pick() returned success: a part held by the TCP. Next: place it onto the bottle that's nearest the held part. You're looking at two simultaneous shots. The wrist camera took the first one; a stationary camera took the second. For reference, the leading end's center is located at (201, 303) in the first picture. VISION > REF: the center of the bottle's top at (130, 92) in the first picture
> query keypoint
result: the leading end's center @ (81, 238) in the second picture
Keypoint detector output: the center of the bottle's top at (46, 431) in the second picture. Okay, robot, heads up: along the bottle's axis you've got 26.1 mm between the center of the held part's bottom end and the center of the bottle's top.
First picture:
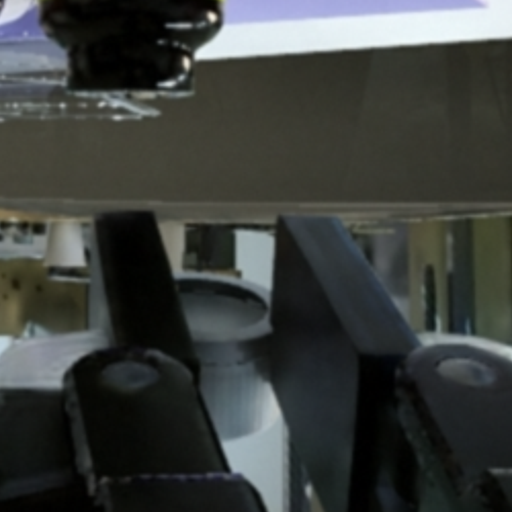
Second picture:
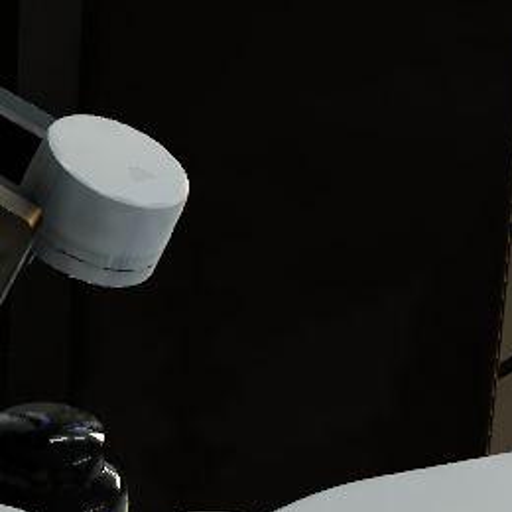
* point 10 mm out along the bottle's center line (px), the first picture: (130, 172)
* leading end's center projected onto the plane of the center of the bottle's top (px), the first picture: (201, 95)
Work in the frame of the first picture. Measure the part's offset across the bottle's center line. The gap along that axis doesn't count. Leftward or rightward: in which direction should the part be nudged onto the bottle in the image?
Leftward
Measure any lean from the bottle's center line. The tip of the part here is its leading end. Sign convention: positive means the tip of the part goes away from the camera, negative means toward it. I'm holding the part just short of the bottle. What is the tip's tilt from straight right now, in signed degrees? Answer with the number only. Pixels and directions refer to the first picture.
-20
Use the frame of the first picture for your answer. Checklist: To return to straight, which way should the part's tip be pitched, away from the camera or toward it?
The tip should be pitched 20° away from the camera.
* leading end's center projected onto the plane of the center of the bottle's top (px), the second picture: (75, 402)
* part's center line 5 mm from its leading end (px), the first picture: (199, 340)
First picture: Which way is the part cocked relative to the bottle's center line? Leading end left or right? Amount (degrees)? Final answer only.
right, 2 deg
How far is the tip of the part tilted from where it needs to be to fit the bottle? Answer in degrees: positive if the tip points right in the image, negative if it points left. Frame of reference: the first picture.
+2°
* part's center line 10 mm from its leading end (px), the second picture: (109, 181)
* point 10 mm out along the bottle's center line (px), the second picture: (48, 368)
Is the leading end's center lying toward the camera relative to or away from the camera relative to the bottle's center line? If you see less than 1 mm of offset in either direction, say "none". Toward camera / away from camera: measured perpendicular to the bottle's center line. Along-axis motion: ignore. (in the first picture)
away
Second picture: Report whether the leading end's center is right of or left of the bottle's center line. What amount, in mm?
right, 4 mm
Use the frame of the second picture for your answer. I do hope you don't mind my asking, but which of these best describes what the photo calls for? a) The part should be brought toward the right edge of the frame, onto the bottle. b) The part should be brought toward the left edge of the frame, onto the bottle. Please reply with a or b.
b
